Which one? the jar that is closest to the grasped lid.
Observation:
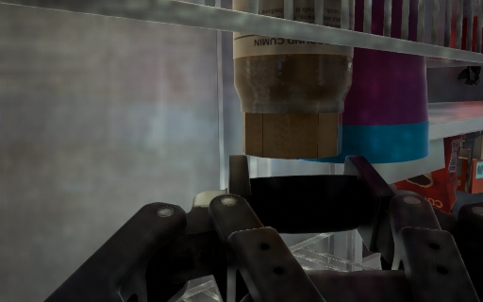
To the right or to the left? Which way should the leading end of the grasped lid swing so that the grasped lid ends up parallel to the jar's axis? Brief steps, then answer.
Leading end at [299, 178]
10 mm back along its center line: [300, 203]
If it were straight, that would be at [298, 202]
The difference has a component of 1.4 px to the right
At about 2.59 px/mm, that's 1.4 / 2.59 = 0.5 mm
Its tail end leans asin(0.5 / 10) = 3° that way, so its leading end points to the left
Final answer: right

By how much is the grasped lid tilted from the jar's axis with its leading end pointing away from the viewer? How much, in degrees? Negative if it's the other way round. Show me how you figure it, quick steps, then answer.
Leading end at [299, 178]
10 mm back along its center line: [300, 203]
If it were straight, that would be at [298, 202]
The difference has a component of 1.8 px toward the viewer
At about 0.7 px/mm, that's 1.8 / 0.7 = 2.6 mm
Its tail end leans asin(2.6 / 10) = 15° that way, so its leading end points away from the viewer
Final answer: 15
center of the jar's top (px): [291, 152]
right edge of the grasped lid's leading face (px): [356, 176]
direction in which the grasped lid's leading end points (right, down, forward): [-0.03, -0.99, 0.11]
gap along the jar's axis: 10.1 mm
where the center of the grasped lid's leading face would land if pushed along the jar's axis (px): [299, 152]
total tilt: 15 degrees
